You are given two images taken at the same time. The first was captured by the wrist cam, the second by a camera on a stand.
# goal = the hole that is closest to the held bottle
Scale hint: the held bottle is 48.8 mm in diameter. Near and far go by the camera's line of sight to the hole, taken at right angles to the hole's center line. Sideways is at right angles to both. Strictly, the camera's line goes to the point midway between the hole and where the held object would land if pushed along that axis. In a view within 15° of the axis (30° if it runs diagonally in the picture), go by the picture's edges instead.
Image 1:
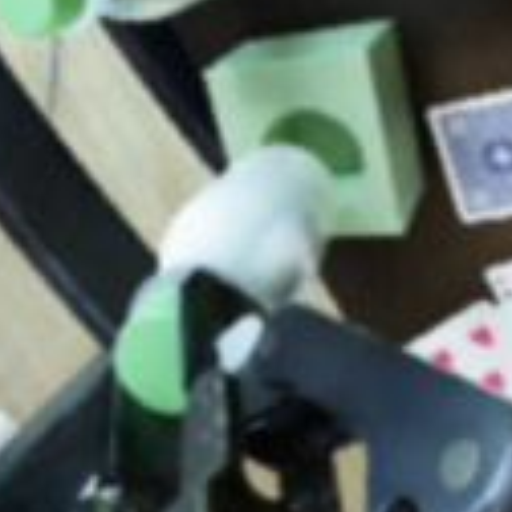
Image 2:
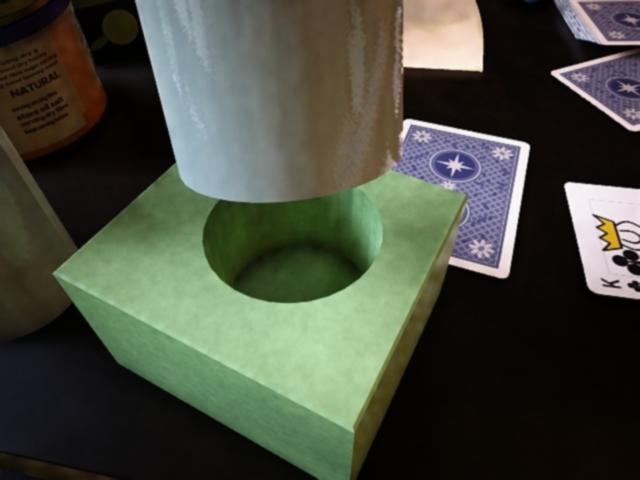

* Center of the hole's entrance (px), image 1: (311, 161)
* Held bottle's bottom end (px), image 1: (280, 200)
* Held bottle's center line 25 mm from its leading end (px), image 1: (271, 214)
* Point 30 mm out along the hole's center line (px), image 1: (289, 189)
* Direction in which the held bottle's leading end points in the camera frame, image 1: [0.17, -0.15, 0.97]
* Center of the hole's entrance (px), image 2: (292, 227)
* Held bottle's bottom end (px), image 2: (291, 153)
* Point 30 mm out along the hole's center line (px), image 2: (284, 141)
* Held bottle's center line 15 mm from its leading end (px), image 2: (282, 84)
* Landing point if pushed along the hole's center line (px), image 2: (298, 244)
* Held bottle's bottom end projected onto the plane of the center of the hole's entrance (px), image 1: (304, 170)
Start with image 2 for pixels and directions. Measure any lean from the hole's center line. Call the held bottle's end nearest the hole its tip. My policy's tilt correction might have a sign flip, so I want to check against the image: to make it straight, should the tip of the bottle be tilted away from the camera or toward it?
The tip should be tilted away from the camera.
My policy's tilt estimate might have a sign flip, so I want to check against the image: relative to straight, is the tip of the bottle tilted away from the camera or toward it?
The tip is tilted toward the camera.
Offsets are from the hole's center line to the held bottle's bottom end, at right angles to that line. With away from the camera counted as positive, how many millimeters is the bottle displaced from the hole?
-6.3 mm
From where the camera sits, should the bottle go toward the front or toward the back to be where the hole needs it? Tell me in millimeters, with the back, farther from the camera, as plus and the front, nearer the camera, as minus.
+6.3 mm
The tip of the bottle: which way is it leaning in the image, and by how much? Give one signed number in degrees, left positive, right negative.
-2°
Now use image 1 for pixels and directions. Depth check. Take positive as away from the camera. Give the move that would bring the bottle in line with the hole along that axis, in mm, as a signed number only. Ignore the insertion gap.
-6.4
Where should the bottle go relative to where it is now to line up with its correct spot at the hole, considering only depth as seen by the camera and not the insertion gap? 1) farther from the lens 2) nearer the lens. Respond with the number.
2
